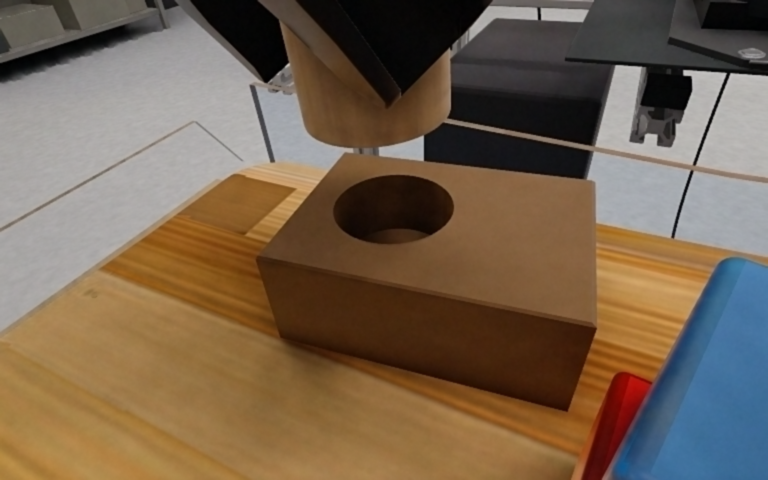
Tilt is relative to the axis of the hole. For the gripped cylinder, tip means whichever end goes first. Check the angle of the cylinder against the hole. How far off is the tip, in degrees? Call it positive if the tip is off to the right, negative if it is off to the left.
+3°

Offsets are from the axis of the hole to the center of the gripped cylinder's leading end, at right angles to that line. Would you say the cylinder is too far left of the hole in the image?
Yes

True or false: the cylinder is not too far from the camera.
True
